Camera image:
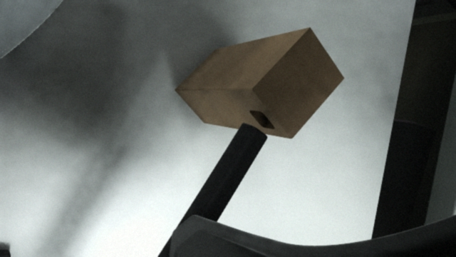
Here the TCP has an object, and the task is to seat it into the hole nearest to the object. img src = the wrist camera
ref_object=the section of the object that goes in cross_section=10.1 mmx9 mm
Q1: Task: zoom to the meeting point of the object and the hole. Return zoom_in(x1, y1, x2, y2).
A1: zoom_in(180, 80, 330, 230)
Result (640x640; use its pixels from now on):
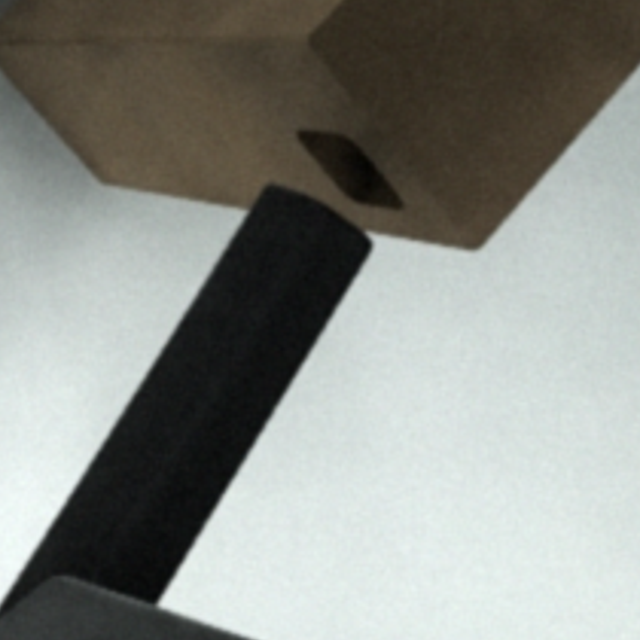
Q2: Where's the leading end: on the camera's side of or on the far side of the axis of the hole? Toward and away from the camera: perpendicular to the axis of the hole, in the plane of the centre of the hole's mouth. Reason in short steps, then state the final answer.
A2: Leading end at (323, 209), hole at (349, 169)
Gap along the axis ≈ 6.4 mm
Pushed straight in, it lands at (367, 160)
Its miss has a component of 18.6 px towards the camera
Scale that way ≈ 3.55 px/mm
Offset = 18.6 / 3.55 = 5.2 mm
Final answer: Camera's side
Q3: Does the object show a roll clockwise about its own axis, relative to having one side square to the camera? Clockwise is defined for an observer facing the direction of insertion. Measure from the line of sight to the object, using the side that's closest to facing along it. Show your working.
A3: Across its leading end, its midline runs from (289, 185) to (355, 234)
Square to the camera, that would run from (281, 184) to (364, 235)
So it's rolled about 33° clockwise
Final answer: Yes
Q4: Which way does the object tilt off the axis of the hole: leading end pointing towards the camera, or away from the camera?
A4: Towards
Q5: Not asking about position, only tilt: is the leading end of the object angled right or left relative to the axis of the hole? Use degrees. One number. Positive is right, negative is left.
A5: -10
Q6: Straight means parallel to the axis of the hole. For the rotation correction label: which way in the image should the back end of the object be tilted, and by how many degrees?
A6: Left, 10°
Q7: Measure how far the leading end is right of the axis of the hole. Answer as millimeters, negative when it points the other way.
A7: 0.7
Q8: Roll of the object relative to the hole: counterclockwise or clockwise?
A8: Clockwise
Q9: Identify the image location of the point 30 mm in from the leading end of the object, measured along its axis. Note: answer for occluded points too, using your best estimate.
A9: (148, 491)
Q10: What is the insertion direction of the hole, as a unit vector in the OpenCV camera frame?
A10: [0.66, -0.71, 0.26]
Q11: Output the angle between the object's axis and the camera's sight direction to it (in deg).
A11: 83°
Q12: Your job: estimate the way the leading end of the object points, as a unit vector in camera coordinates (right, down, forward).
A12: [0.53, -0.84, 0.09]
